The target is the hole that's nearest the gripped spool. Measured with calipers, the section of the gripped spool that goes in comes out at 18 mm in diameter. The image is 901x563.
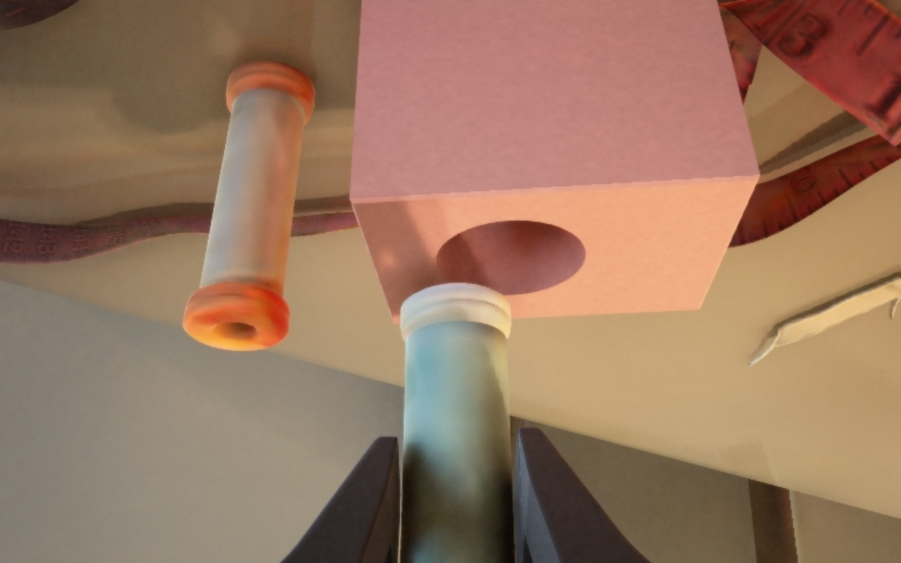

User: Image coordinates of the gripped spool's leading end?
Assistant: x=455, y=305

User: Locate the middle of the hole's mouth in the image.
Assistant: x=510, y=261

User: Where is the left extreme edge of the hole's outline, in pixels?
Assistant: x=435, y=263

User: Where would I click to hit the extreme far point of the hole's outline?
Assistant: x=509, y=295

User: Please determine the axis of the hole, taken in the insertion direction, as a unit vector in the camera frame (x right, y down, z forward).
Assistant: [-0.01, -0.88, 0.48]

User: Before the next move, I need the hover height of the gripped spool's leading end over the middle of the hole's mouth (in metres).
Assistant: 0.0028 m

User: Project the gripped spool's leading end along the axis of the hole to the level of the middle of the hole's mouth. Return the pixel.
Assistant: x=455, y=290

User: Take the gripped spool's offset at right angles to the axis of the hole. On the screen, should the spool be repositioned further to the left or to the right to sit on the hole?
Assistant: It should be repositioned further to the right.

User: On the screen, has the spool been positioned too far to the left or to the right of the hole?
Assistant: It has been positioned too far to the left.

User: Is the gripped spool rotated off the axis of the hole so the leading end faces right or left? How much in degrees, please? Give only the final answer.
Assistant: 0°

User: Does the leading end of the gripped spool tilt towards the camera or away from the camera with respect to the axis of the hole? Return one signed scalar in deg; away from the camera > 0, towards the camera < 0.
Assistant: 0

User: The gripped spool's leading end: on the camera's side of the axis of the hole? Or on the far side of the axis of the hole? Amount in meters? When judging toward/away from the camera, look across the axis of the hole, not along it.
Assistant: far side, 0.0091 m

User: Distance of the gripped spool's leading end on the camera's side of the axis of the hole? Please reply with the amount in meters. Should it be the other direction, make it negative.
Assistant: -0.0091
